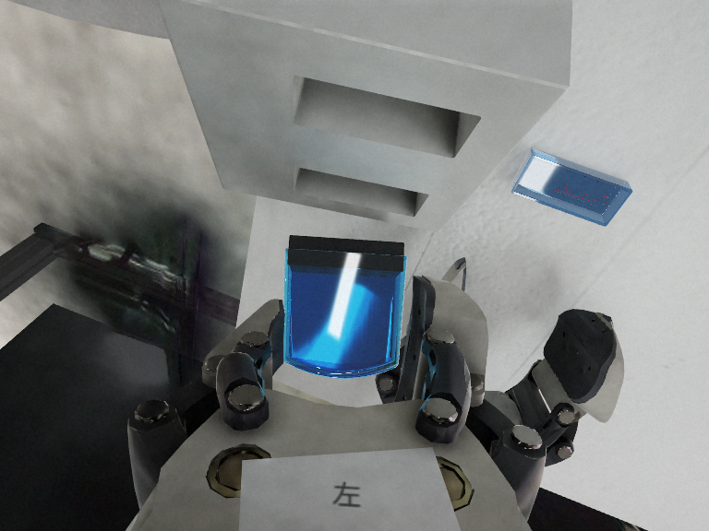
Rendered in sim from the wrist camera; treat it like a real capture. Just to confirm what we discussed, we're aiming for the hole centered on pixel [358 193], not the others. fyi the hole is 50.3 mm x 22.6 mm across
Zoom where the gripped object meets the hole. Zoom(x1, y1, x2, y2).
zoom(220, 130, 520, 430)
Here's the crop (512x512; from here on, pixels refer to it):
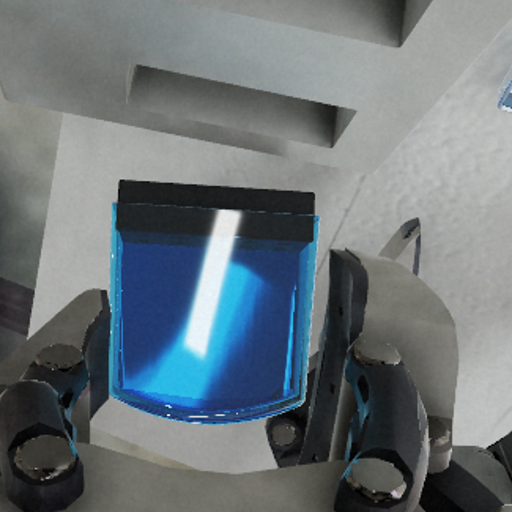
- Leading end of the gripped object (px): (215, 192)
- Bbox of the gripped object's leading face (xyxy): [119, 176, 315, 206]
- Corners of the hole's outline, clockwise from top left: (126, 62), (358, 110), (332, 148), (126, 106)
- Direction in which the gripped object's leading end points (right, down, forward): [0.05, -0.98, 0.19]
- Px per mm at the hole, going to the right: 4.4
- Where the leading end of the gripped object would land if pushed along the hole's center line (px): (224, 143)

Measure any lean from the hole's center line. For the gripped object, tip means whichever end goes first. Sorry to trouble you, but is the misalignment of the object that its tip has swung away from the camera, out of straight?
No

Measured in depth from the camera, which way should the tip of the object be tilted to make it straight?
Away from the camera

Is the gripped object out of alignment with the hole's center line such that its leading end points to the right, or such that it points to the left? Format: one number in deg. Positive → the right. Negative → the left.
-6.9

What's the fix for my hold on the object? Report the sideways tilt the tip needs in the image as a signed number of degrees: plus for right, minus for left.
6.9°

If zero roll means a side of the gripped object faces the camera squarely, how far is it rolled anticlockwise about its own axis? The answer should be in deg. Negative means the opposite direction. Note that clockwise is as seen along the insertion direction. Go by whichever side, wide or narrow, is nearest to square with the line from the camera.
-2.7

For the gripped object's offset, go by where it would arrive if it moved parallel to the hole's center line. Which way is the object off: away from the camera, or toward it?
away

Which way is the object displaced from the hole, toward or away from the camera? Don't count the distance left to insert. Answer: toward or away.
away

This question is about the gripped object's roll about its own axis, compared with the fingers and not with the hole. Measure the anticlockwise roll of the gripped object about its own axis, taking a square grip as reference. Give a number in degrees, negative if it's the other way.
-1.9

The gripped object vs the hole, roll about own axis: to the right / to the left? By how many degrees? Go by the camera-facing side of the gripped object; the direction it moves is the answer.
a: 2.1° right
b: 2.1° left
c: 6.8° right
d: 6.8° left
b
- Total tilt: 8.6°
